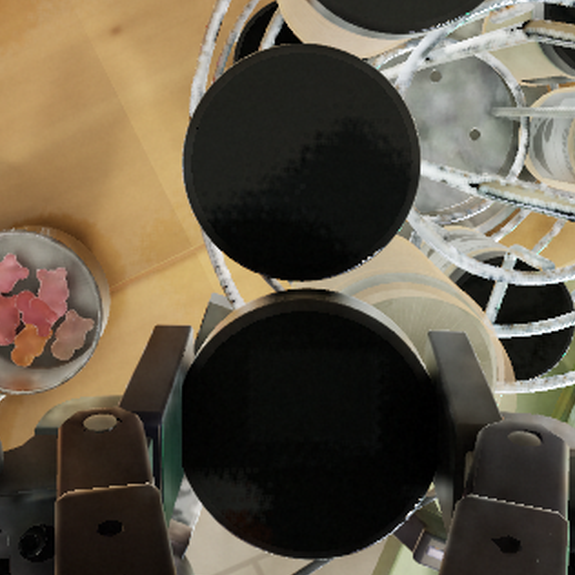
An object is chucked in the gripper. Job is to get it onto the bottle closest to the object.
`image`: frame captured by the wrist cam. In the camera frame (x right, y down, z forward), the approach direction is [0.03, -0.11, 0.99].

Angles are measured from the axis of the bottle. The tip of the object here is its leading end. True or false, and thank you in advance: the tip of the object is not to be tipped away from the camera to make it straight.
True
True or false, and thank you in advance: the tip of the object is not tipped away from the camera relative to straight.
False
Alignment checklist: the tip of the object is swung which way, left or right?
right
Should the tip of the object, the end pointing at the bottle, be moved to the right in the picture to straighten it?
No
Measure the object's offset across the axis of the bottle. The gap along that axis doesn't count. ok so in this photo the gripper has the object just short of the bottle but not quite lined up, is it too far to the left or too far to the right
too far to the left
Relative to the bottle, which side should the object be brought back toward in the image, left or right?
Right
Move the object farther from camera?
Yes
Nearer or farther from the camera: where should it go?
farther
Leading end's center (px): (307, 410)
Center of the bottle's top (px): (402, 378)
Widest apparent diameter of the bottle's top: 182 px
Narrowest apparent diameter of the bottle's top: 175 px
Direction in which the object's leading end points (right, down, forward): [0.10, -0.07, 0.99]
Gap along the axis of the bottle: 23.3 mm
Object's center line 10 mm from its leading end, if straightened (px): (310, 430)
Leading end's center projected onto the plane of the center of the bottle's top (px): (302, 373)
